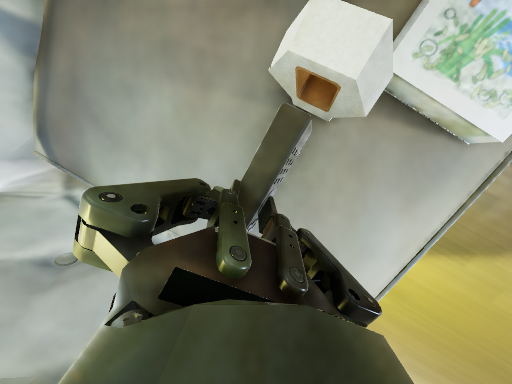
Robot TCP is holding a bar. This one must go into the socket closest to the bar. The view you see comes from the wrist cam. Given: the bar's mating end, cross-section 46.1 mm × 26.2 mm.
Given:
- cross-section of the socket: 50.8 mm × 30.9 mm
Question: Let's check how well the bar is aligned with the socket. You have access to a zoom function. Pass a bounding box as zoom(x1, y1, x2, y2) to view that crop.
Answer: zoom(180, 0, 410, 230)
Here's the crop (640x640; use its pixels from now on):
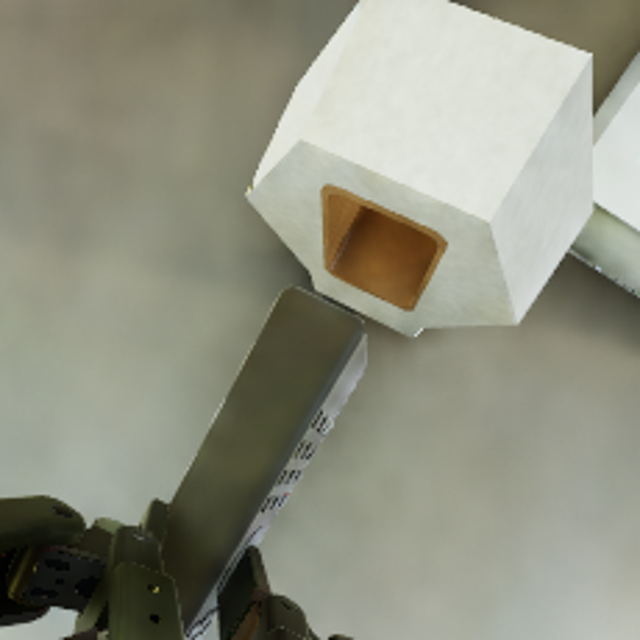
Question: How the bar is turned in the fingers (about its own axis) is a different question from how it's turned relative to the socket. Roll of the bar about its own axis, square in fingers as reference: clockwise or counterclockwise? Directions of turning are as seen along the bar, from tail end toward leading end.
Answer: counterclockwise
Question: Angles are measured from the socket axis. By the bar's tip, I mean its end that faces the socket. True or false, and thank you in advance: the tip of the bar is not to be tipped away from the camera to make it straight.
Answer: False
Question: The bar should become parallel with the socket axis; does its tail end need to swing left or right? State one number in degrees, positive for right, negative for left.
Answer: 1
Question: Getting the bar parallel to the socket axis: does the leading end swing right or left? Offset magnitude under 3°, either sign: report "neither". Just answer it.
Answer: neither
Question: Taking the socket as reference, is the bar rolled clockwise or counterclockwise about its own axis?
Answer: counterclockwise
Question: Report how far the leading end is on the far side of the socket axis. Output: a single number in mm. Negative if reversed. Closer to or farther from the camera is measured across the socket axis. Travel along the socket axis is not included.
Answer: 0.6
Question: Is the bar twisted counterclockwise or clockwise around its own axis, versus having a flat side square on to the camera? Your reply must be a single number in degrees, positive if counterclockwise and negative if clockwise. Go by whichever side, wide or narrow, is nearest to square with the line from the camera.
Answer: 13
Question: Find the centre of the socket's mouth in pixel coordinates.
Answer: [374, 258]
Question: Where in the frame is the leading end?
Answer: [334, 323]
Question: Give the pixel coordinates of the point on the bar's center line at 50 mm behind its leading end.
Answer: [253, 465]
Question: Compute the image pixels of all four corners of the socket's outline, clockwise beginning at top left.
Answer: [326, 188], [442, 240], [408, 309], [328, 271]
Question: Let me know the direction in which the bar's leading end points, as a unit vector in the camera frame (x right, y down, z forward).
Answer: [0.47, -0.83, -0.29]
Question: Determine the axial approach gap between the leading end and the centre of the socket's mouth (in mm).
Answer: 20.1 mm
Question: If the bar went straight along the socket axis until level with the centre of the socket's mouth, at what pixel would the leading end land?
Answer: [370, 257]
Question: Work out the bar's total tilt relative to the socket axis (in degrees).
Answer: 2°
